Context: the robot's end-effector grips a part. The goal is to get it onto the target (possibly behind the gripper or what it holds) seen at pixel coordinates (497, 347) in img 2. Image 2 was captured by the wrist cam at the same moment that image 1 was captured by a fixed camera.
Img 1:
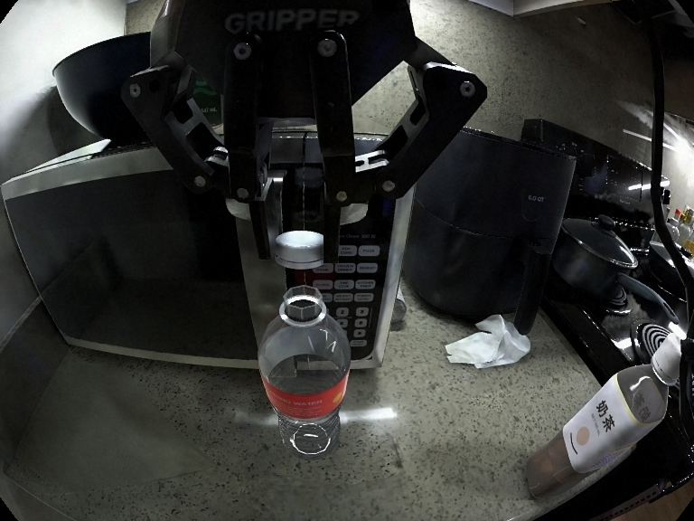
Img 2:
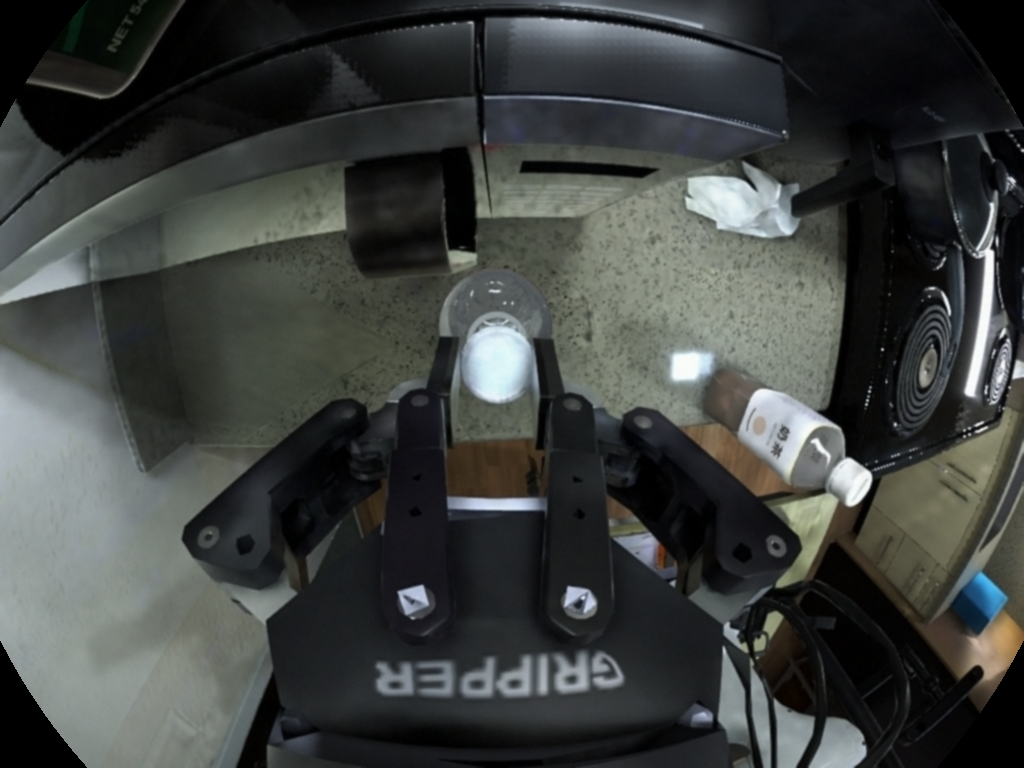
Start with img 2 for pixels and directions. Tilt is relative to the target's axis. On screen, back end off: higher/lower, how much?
Higher, 7.6°
